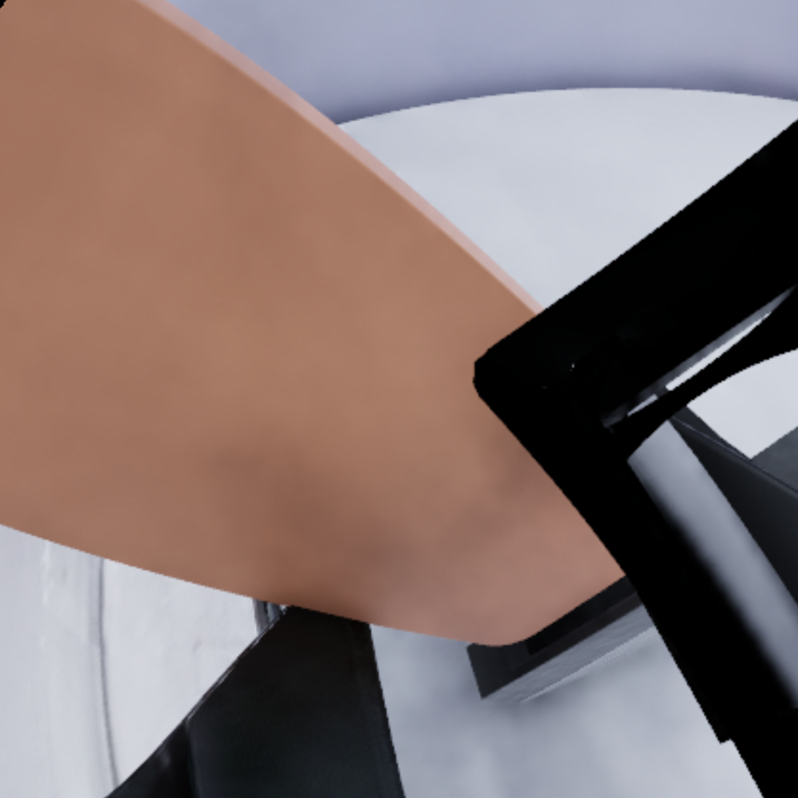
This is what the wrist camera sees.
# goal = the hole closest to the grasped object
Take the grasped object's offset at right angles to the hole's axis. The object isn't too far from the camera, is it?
Yes, it is.
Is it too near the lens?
No
